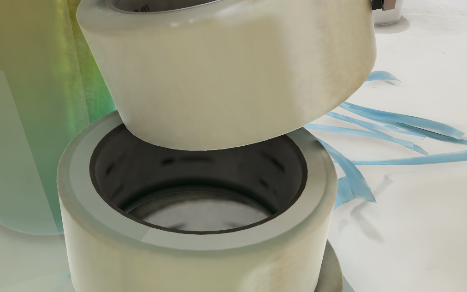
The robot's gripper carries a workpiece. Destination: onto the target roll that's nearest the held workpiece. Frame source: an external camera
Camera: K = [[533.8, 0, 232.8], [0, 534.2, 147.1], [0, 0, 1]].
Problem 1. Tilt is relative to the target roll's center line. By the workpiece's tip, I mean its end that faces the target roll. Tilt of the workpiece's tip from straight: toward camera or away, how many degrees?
Away, 2°
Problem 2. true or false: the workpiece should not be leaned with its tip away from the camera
true
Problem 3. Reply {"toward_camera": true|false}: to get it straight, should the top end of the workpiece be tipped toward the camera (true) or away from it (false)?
{"toward_camera": false}
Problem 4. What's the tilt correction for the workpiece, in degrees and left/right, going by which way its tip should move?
19° left
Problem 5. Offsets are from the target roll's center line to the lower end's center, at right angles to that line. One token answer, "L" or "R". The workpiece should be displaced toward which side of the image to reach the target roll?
L
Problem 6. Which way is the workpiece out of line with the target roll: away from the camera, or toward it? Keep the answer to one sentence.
It is out of line away from the camera.
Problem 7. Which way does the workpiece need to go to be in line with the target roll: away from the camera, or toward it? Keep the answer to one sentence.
It needs to go toward the camera.
